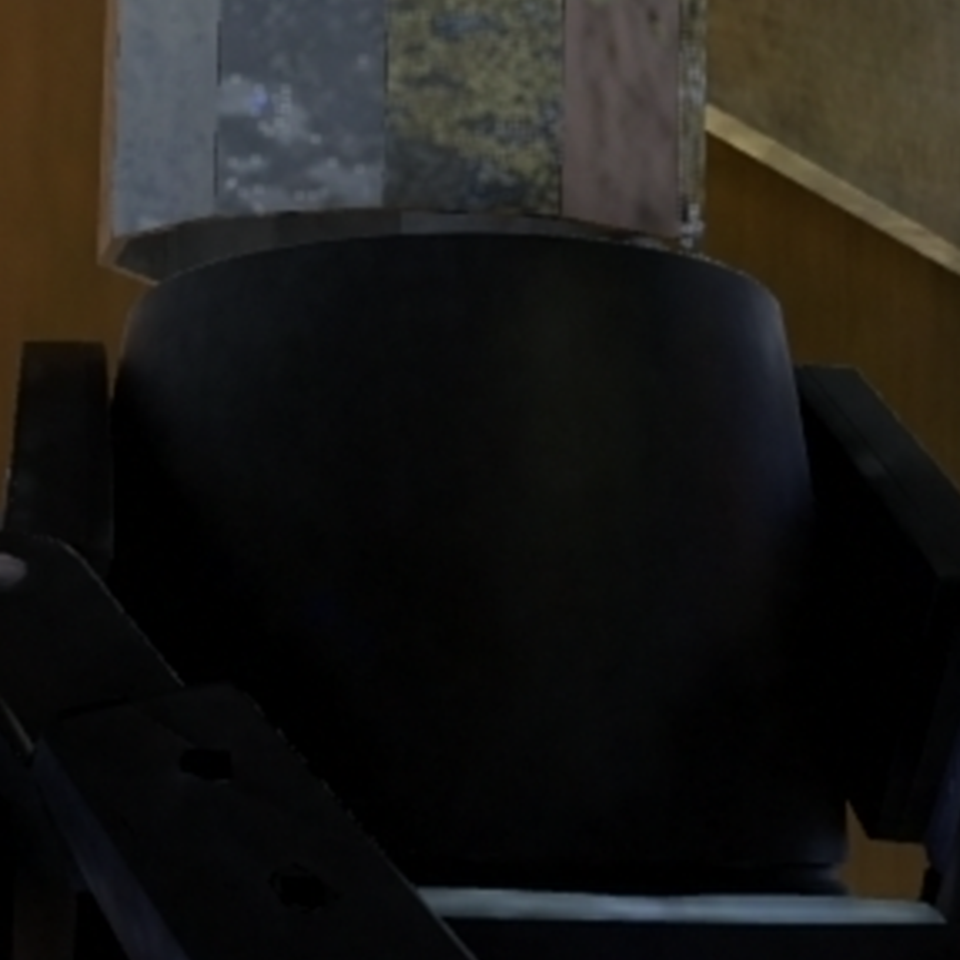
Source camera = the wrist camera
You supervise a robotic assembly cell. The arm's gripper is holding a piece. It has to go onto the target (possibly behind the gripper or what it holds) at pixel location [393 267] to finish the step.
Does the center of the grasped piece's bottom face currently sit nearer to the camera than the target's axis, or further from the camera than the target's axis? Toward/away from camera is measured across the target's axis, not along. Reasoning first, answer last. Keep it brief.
Leading end at x=444, y=316, target at x=393, y=267
Gap along the axis ≈ 5.2 mm
Pushed straight on, it lands at x=445, y=252
Its miss has a component of 15.7 px nearer to the camera
Scale that way ≈ 2.1 px/mm
Offset = 15.7 / 2.1 = 7.5 mm
=> Nearer
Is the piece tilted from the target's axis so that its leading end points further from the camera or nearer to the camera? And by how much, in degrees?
Further, 5 deg
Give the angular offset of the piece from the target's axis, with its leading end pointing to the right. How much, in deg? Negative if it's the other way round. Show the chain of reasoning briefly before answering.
Leading end at x=444, y=316
30 mm back along its center line: x=446, y=694
If it were straight, that would be at x=440, y=694
The difference has a component of 6.2 px to the right
At about 12.98 px/mm, that's 6.2 / 12.98 = 0.5 mm
Its tail end leans asin(0.5 / 30) = 1° that way, so its leading end points to the left
=> -1
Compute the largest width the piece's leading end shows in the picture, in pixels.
653 px
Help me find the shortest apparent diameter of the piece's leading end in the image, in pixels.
155 px
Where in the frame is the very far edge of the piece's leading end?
x=440, y=382
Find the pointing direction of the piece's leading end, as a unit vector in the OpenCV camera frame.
[0.02, -0.98, 0.17]
